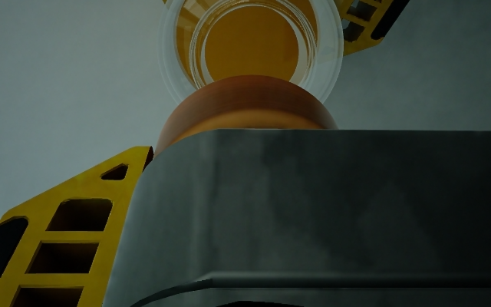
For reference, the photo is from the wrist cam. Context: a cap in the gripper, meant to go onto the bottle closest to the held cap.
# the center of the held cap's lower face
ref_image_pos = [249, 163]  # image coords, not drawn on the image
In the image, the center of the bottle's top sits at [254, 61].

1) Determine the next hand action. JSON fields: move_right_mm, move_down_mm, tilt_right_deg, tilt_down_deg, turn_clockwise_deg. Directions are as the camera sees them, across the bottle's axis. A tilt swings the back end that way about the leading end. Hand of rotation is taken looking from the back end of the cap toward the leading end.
{"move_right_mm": 1.6, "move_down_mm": -24.8, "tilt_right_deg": -1, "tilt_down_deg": -9, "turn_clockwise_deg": 0}

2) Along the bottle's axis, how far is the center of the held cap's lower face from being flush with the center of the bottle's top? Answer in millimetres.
Hard to tell from nearly end-on: probably 3 to 18 mm. A look from the side would settle it.
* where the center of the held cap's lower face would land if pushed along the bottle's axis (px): [248, 146]
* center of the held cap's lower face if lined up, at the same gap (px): [256, 69]
